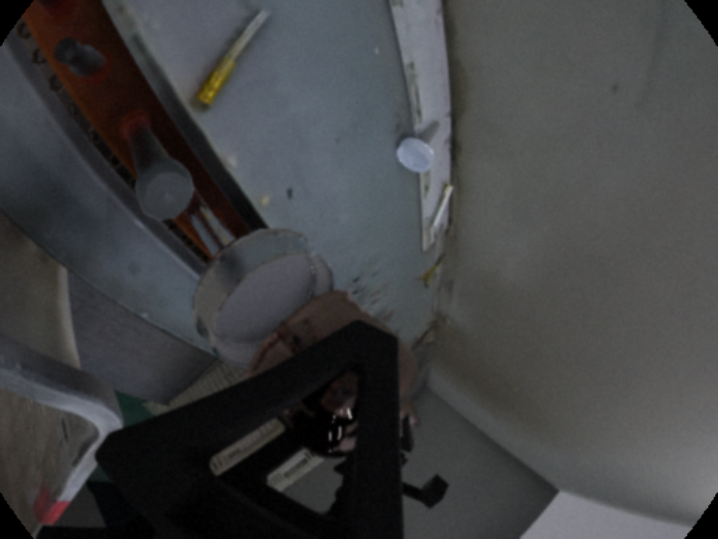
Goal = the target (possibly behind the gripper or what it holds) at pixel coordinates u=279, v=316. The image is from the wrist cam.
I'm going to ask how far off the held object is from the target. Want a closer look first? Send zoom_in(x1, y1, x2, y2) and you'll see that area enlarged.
zoom_in(140, 160, 420, 440)
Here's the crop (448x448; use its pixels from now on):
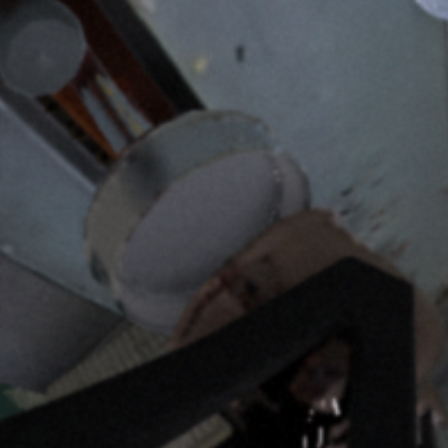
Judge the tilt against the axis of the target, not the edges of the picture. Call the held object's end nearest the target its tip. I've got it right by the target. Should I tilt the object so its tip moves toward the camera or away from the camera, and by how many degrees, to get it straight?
Tip away from the camera, 7°
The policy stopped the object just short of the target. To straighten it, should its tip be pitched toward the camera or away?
Its tip should be pitched away from the camera.
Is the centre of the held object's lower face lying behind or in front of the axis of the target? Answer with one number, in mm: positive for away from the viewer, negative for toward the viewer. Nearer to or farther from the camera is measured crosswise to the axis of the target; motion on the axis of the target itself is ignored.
17.6
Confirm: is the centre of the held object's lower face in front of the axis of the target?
no
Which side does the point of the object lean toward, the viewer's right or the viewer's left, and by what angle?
The viewer's left, 2°
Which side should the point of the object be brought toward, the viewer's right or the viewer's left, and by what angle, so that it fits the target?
The viewer's right, 2°
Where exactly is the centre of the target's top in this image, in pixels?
(222, 251)
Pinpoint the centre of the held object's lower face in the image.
(262, 298)
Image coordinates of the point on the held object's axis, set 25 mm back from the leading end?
(335, 370)
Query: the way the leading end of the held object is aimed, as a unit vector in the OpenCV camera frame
[-0.72, -0.58, 0.39]
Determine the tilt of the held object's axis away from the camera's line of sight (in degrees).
69°
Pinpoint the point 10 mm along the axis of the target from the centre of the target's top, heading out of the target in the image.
(249, 281)
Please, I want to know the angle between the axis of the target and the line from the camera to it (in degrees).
55°
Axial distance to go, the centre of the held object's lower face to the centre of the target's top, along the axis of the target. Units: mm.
5.6 mm
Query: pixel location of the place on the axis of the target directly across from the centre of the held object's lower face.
(237, 268)
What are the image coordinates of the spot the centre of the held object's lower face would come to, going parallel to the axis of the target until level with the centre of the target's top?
(248, 283)
